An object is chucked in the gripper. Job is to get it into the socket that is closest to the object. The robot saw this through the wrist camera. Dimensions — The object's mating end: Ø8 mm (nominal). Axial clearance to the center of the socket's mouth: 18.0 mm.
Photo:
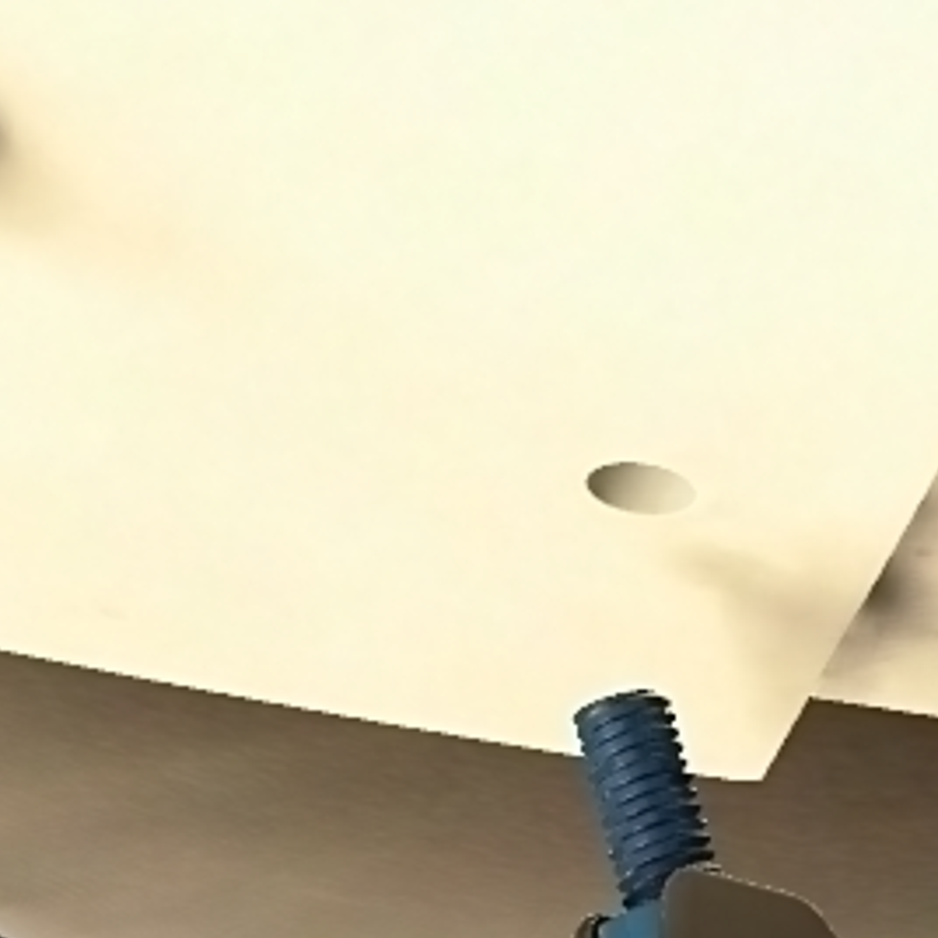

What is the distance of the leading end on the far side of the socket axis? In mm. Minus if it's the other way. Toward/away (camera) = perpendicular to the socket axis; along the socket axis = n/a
3
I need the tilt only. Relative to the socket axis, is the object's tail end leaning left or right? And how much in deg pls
Right, 23 degrees
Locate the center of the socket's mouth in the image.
(640, 491)
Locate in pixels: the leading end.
(620, 707)
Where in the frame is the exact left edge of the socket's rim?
(586, 482)
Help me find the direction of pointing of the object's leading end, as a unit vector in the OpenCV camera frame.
[-0.26, -0.87, 0.42]
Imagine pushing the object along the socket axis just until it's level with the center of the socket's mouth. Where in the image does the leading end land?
(650, 511)
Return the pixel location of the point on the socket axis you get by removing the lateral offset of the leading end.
(610, 691)
